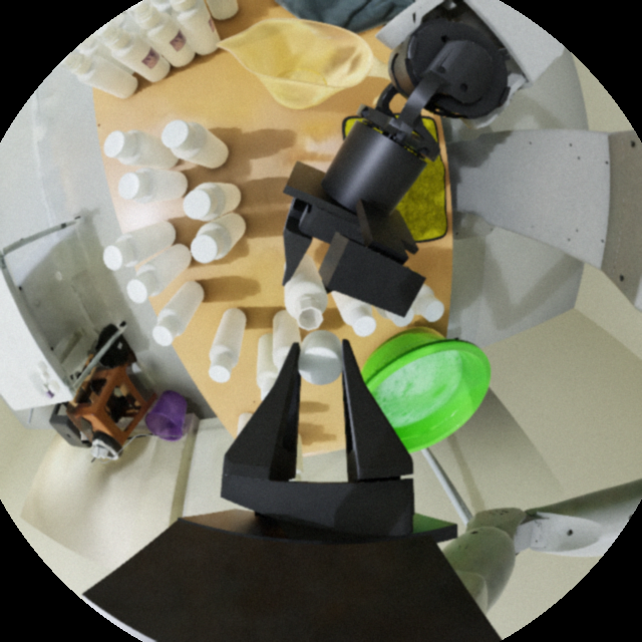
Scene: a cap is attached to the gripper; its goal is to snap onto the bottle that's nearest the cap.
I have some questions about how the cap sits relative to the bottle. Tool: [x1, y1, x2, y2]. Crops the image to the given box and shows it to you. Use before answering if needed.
[260, 290, 380, 410]
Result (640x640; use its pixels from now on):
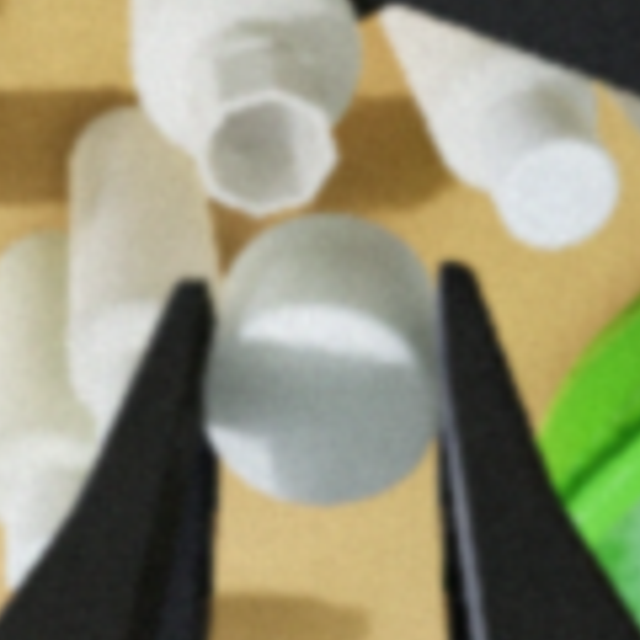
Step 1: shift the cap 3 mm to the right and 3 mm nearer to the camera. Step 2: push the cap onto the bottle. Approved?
No. That move goes the wrong way. Swing the cap's rear end 9 degrees to the right and 10 degrees further from the camera, pivoting on its leading end. Move the cap 3 mm to the left and 3 mm nearer to the camera. Then slide it straight on.
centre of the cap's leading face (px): (329,310)
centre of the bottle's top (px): (266,154)
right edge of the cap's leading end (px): (435,292)
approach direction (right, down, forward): [-0.14, -0.49, 0.86]
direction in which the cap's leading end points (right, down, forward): [0.04, -0.37, 0.93]
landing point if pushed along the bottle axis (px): (293,164)
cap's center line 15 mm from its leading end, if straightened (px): (349,390)
